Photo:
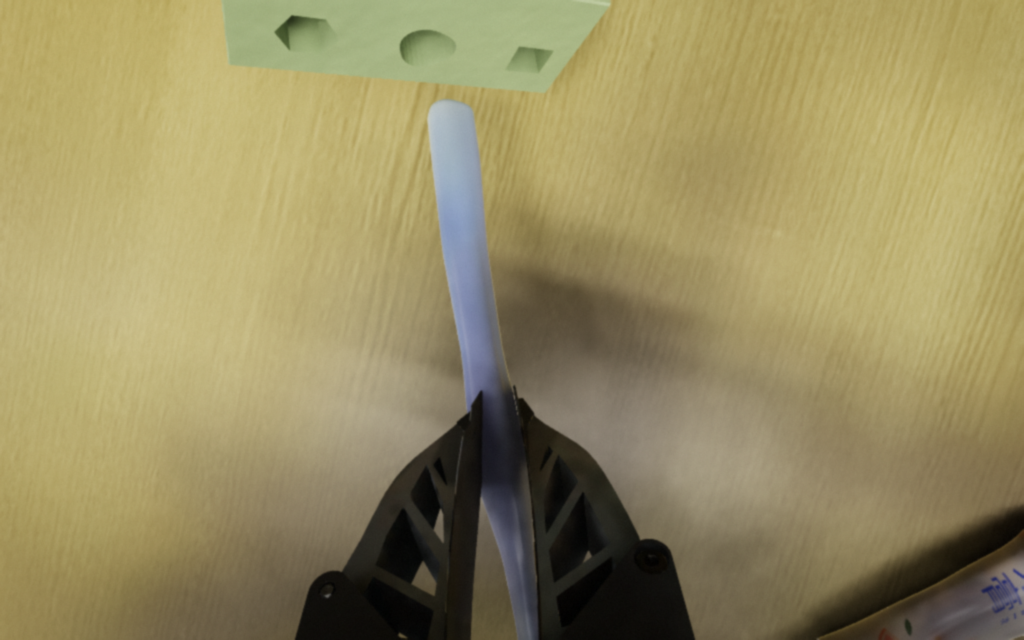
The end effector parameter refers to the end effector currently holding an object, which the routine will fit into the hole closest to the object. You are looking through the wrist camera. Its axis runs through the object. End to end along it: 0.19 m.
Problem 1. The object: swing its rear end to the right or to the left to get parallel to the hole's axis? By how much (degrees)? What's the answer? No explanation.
0°
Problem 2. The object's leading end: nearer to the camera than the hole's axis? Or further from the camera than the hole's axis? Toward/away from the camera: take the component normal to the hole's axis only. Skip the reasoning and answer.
Further
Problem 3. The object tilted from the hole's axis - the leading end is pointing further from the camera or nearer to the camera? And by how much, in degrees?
1° further
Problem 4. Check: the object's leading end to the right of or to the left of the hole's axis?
Right
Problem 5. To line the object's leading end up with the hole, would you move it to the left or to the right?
Left
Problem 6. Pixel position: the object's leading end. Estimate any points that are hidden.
[447, 107]
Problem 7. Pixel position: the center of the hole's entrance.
[426, 49]
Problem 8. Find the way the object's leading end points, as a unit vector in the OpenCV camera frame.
[-0.14, -0.97, 0.18]
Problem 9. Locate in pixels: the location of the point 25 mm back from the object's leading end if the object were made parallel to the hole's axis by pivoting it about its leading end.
[458, 183]
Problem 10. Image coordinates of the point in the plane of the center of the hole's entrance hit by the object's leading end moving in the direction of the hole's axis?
[440, 59]
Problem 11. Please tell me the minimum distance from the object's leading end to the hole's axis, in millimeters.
6.9
